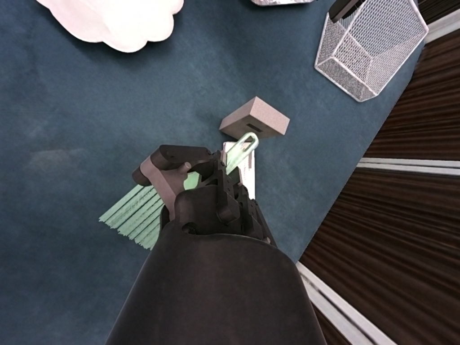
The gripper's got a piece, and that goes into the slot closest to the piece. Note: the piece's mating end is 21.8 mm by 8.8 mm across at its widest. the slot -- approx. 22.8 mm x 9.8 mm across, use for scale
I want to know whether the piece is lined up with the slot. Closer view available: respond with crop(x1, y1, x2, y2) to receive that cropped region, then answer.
crop(190, 90, 290, 190)
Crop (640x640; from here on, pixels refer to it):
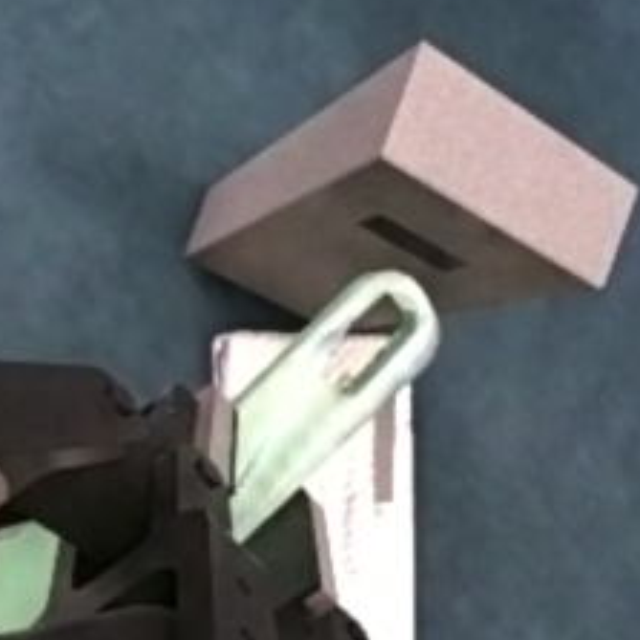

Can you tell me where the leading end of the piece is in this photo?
(418, 295)

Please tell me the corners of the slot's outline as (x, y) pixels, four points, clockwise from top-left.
(356, 223), (380, 213), (470, 265), (443, 272)

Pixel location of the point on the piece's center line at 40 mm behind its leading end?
(276, 430)

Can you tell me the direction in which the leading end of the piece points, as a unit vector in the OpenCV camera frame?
[0.72, -0.69, 0.05]

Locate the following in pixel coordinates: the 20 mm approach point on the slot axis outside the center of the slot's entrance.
(380, 336)

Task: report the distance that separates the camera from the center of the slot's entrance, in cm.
19.3 cm

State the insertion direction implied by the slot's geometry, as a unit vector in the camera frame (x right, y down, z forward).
[0.34, -0.94, 0.02]

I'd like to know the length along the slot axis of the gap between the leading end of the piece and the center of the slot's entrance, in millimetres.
9 mm

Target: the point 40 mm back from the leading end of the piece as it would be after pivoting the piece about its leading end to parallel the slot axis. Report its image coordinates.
(351, 479)

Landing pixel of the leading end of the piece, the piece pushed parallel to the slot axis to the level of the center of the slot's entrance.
(433, 252)

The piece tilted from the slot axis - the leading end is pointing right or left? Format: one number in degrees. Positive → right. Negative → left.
+26

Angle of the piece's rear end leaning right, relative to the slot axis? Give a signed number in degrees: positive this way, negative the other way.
-26

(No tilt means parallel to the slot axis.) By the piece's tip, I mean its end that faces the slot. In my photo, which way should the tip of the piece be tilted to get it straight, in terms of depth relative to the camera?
Toward the camera

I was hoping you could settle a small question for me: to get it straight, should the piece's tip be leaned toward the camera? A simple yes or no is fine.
Yes

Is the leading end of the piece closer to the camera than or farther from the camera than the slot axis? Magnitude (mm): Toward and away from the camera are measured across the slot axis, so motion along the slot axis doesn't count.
Farther, 1 mm
